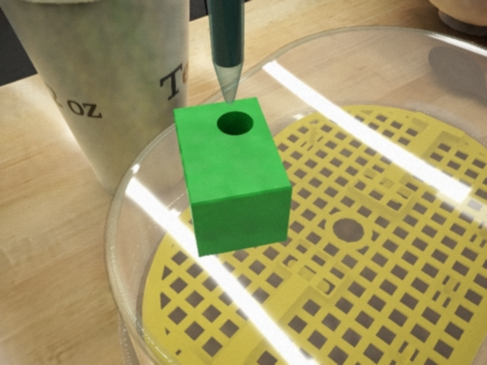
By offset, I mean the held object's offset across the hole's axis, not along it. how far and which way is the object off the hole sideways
2 mm left

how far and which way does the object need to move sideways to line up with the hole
2 mm right

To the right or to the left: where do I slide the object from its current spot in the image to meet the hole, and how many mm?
To the right, 2 mm

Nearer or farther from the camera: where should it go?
nearer

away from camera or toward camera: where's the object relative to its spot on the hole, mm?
away from camera, 4 mm

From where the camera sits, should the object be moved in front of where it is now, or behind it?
in front
